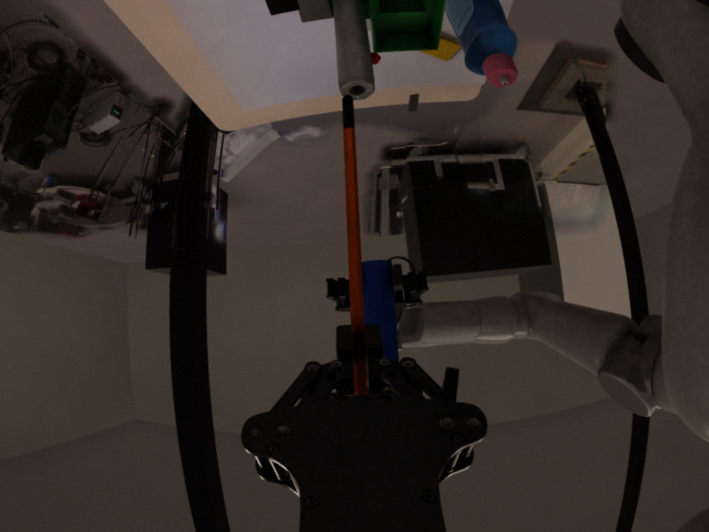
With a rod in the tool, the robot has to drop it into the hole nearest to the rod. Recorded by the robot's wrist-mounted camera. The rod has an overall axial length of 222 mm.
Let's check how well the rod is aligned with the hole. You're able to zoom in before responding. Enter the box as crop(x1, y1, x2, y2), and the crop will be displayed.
crop(300, 40, 400, 140)
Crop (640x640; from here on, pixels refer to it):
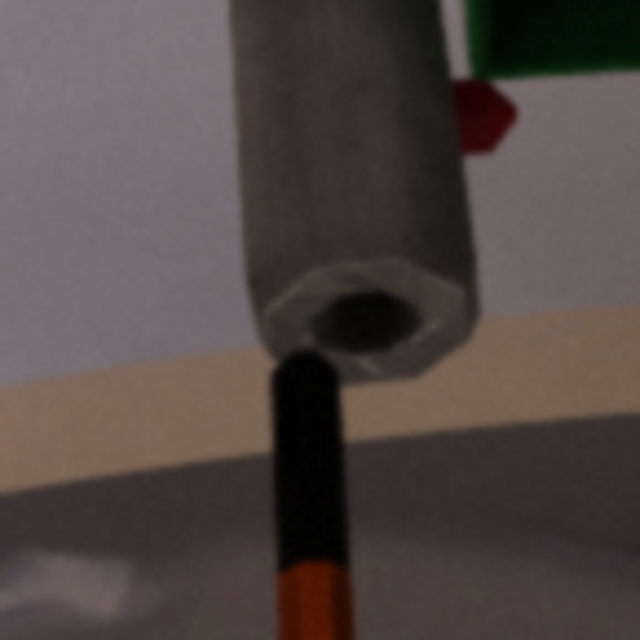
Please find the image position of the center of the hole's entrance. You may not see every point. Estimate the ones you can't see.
[367, 326]
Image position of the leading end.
[304, 360]
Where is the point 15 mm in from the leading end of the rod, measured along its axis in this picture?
[309, 476]
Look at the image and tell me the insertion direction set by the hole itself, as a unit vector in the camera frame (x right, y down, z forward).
[-0.07, -0.99, 0.16]
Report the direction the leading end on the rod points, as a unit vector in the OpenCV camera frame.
[-0.04, -0.98, 0.17]
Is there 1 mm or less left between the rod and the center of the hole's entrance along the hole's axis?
No
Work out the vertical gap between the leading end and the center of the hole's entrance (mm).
7
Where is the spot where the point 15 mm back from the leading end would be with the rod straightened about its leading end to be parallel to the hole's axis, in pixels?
[313, 477]
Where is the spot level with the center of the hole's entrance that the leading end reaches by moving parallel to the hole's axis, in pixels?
[300, 308]
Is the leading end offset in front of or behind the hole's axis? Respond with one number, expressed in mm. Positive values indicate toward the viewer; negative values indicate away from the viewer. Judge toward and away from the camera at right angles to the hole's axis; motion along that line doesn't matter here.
4
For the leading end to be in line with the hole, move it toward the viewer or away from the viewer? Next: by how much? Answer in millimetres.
4 mm away
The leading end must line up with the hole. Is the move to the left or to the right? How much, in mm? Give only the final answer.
7 mm right
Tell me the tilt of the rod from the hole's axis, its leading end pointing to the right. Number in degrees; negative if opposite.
1
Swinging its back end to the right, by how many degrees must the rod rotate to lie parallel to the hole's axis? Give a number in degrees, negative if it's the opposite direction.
1
